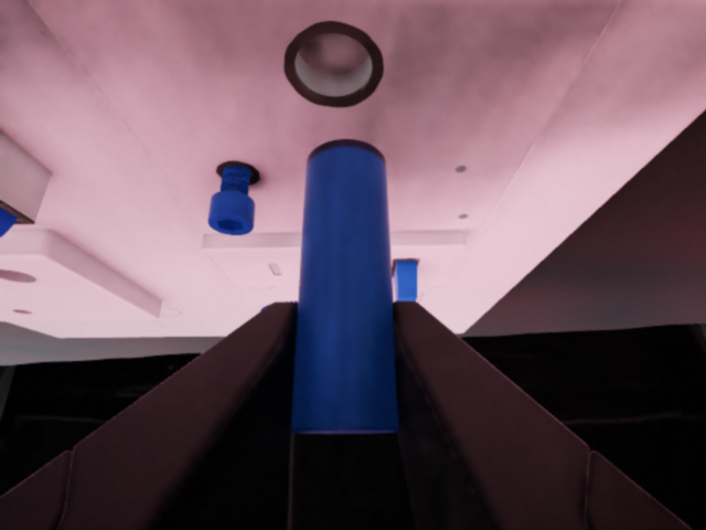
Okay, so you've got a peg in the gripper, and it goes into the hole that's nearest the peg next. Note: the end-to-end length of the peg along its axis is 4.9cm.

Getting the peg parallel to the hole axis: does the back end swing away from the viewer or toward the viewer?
Away
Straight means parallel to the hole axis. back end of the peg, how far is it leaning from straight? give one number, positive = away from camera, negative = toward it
-2.2°
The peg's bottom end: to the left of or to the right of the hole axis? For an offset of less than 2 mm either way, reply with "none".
Right
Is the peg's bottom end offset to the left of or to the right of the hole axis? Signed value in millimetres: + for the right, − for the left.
3
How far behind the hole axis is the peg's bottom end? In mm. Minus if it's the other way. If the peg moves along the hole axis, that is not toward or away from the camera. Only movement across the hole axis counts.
2
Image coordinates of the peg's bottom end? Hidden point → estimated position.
[346, 165]
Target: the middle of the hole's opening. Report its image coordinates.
[333, 69]
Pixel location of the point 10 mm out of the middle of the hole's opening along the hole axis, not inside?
[333, 103]
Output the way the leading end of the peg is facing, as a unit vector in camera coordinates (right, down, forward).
[-0.01, -0.91, 0.42]
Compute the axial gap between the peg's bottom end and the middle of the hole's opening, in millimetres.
24 mm
